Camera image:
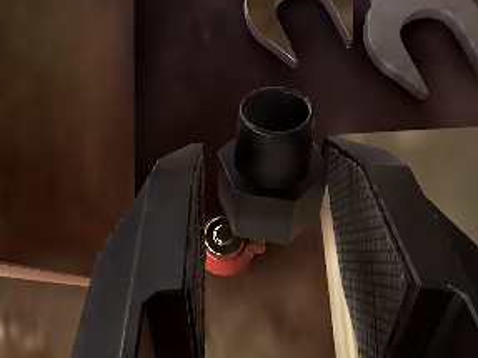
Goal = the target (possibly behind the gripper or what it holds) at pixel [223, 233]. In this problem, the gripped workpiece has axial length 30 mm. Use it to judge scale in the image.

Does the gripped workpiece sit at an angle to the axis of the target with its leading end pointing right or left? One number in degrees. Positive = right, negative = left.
0
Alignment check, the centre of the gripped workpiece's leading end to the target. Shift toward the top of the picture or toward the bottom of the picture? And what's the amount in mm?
Down, 5.3 mm
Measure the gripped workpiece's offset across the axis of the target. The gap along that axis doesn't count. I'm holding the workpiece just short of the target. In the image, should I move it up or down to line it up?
down
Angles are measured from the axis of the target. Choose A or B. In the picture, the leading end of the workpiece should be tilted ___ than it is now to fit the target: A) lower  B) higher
B
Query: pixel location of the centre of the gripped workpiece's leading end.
[268, 205]
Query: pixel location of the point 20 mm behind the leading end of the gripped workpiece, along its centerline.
[273, 145]
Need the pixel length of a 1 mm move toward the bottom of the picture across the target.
3.8
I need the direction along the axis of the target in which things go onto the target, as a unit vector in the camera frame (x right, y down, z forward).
[0.03, 0.24, 0.97]
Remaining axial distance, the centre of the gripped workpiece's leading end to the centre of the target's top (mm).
Can't tell exactly when looking along the axis: roughly 0 to 13 mm. A side view would help.
